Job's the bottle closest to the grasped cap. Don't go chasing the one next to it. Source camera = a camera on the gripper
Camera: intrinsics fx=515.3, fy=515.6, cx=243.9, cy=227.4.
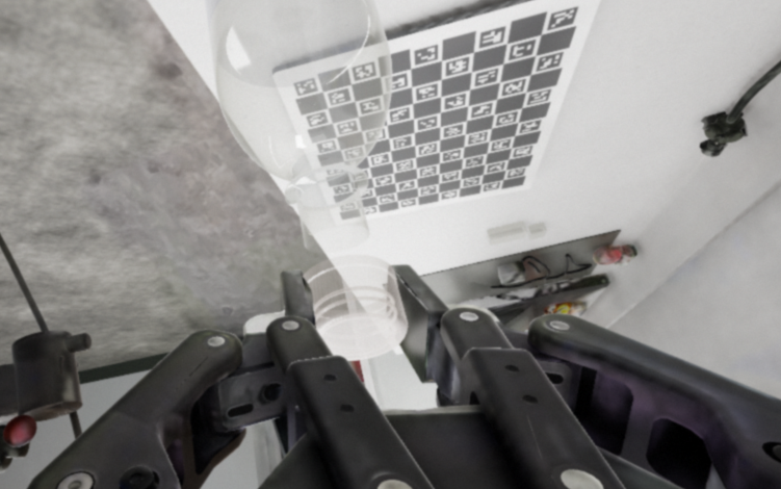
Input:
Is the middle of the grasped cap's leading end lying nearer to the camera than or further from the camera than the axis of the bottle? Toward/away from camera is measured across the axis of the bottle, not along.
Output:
Nearer

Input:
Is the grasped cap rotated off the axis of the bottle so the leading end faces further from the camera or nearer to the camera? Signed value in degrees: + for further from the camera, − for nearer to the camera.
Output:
+16

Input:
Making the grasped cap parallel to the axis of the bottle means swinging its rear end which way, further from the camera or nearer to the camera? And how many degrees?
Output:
16° further

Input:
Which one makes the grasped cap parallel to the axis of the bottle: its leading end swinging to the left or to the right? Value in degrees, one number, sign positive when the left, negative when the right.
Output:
+1

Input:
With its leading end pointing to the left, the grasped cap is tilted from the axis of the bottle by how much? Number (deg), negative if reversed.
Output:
-1

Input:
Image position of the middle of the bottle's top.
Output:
[327, 194]

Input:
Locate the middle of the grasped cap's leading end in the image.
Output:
[346, 284]

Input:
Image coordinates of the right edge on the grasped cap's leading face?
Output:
[395, 275]

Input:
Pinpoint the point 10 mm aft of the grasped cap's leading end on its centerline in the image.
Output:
[351, 311]

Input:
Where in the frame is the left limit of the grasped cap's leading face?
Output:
[299, 292]

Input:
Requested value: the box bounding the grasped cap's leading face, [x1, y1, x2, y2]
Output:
[298, 254, 395, 310]

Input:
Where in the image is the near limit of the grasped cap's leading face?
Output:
[340, 255]

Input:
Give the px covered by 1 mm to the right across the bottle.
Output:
2.7

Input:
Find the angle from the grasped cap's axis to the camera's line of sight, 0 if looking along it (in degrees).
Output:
56

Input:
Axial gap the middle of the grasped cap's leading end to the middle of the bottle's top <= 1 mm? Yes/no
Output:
No

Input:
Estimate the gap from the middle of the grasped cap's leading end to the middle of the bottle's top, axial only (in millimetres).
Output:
39

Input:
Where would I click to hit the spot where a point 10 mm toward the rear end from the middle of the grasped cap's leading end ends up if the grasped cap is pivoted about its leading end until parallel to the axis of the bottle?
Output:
[353, 314]

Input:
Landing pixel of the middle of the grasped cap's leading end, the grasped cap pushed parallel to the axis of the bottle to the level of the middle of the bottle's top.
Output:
[324, 180]
